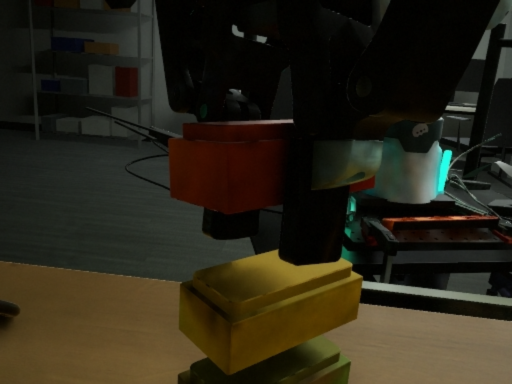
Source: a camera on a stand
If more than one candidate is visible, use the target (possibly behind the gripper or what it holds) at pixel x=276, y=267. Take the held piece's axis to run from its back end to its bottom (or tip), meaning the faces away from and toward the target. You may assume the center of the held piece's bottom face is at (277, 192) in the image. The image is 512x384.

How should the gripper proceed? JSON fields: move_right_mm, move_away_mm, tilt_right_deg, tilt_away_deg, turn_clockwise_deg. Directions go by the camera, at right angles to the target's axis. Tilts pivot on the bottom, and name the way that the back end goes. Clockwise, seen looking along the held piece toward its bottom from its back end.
{"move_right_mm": 1.9, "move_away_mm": 8.3, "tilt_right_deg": 5, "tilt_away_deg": -6, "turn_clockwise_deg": 0}
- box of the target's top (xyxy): [188, 240, 356, 305]
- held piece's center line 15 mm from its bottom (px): (277, 148)
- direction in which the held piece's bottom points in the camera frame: [0.01, 0.98, 0.18]
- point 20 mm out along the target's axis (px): (280, 216)
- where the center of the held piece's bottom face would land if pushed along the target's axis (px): (270, 277)
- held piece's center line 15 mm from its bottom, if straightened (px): (280, 148)
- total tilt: 7 degrees
